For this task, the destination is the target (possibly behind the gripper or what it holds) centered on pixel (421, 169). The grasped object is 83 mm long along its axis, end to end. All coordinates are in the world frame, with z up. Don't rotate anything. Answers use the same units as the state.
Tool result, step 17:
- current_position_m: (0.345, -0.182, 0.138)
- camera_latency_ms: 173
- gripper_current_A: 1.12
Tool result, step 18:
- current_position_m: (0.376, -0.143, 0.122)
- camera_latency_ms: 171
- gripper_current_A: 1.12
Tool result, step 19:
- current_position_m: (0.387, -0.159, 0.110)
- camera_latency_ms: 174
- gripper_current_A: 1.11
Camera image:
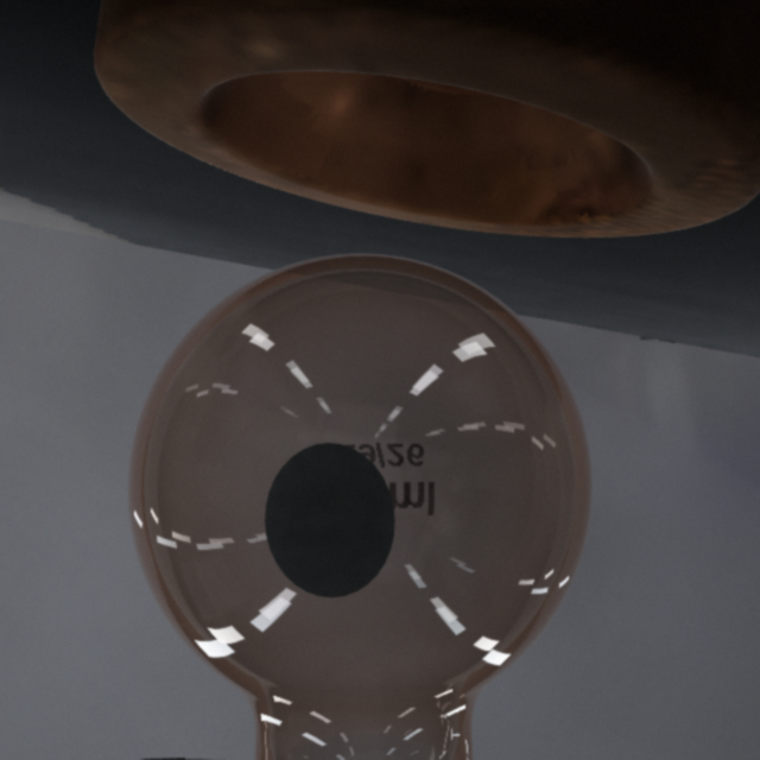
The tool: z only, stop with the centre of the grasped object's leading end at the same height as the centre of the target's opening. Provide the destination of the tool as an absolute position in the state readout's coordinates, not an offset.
(0.387, -0.159, 0.096)
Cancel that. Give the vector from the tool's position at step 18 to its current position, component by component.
(0.011, -0.016, -0.012)
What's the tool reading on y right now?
-0.159
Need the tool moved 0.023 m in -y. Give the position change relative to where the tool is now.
(0.000, -0.023, 0.000)
